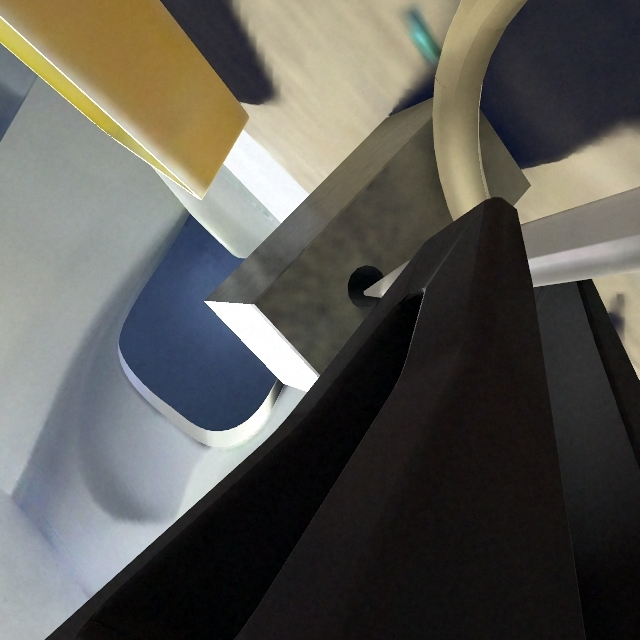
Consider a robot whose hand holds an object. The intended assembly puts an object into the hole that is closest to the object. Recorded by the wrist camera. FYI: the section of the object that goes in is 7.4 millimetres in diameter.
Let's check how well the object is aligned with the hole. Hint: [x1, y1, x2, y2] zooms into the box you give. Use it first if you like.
[310, 240, 420, 350]
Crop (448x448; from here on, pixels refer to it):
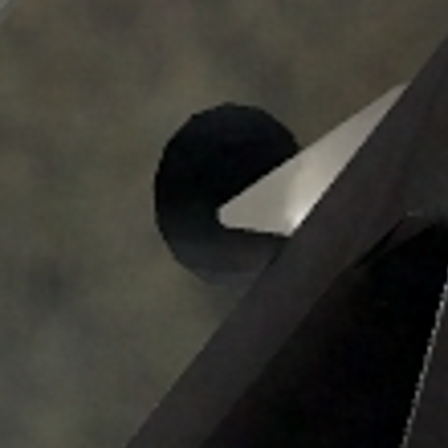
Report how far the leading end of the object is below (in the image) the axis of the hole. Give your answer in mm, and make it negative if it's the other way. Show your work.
Leading end at [228, 215], hole at [234, 195]
Gap along the axis ≈ 2.9 mm
Pushed straight in, it lands at [197, 214]
Its miss has a component of 19.7 px down in the image
Scale that way ≈ 21.24 px/mm
Offset = 19.7 / 21.24 = 0.9 mm
Answer: 0.9
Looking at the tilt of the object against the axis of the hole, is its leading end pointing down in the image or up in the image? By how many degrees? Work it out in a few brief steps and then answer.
Leading end at [228, 215]
10 mm back along its center line: [328, 191]
If it were straight, that would be at [345, 217]
The difference has a component of 25.4 px up in the image
At about 23.55 px/mm, that's 25.4 / 23.55 = 1.1 mm
Its rear end leans asin(1.1 / 10) = 6° that way, so its leading end points down in the image
Answer: 6° down
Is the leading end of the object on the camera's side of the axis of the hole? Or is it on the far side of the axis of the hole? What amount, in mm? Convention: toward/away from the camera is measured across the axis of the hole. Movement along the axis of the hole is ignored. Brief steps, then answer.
Leading end at [228, 215], hole at [234, 195]
Gap along the axis ≈ 2.9 mm
Pushed straight in, it lands at [197, 214]
Its miss has a component of 36.4 px towards the camera
Scale that way ≈ 18.49 px/mm
Offset = 36.4 / 18.49 = 2.0 mm
Answer: 2.0 mm to the camera's side
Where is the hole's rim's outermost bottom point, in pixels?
[232, 288]
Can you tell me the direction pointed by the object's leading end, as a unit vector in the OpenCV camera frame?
[-0.36, 0.06, 0.93]
